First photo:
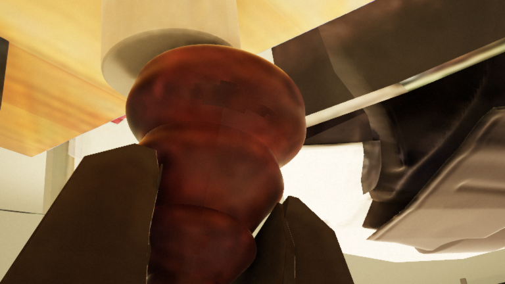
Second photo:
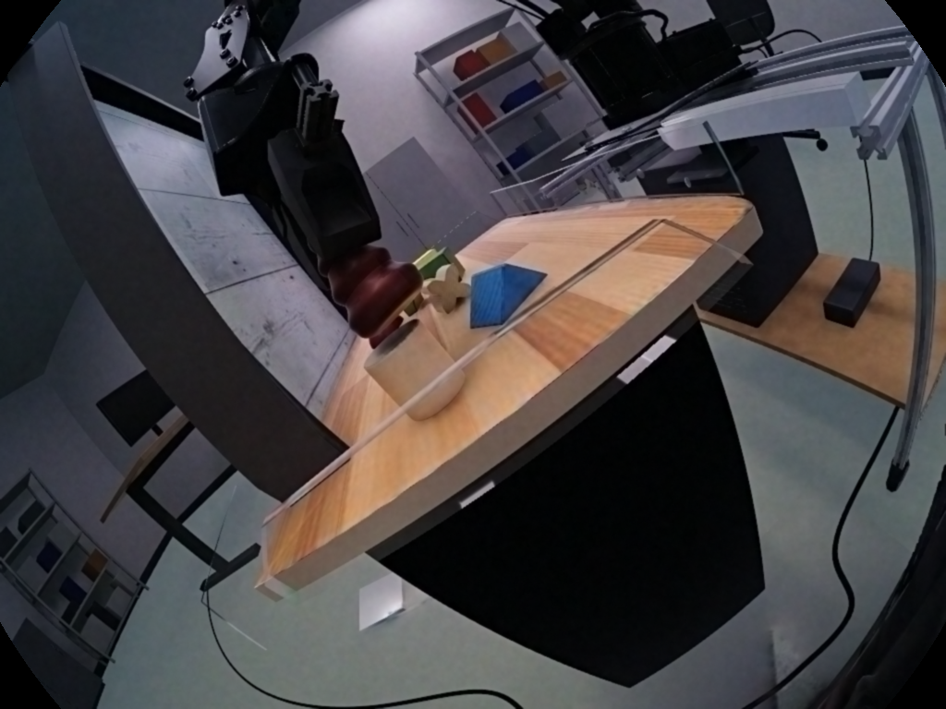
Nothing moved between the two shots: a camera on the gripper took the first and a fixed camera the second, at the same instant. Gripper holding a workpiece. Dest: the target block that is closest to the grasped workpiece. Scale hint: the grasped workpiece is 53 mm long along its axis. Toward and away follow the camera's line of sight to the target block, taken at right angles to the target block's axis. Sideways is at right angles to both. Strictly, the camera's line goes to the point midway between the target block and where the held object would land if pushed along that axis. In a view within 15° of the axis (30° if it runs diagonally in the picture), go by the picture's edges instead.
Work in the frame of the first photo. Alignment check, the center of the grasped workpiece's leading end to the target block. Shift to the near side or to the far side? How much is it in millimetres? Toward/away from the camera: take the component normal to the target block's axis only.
far side, 4.2 mm

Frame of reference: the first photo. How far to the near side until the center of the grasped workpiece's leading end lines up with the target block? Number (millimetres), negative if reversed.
-4.2

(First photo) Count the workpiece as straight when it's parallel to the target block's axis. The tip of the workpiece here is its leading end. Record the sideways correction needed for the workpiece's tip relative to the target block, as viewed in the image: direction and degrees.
Left, 13°

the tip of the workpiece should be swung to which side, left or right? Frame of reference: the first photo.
left

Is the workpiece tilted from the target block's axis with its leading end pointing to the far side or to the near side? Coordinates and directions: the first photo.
far side

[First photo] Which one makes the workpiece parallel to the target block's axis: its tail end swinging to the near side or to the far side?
far side
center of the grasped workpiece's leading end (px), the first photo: [222, 90]
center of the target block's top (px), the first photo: [173, 73]
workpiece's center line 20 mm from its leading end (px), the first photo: [205, 182]
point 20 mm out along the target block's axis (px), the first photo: [177, 163]
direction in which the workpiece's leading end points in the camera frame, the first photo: [0.12, -0.85, 0.52]
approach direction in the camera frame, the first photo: [-0.10, -0.90, 0.43]
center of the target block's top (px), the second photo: [390, 342]
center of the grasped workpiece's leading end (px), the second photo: [397, 312]
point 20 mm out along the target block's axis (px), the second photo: [356, 302]
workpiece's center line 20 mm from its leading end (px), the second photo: [360, 275]
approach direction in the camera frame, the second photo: [0.59, 0.73, 0.35]
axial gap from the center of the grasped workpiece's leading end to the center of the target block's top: 7.3 mm
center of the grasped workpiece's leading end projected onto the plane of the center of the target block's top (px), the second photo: [410, 327]
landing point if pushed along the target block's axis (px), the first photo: [219, 58]
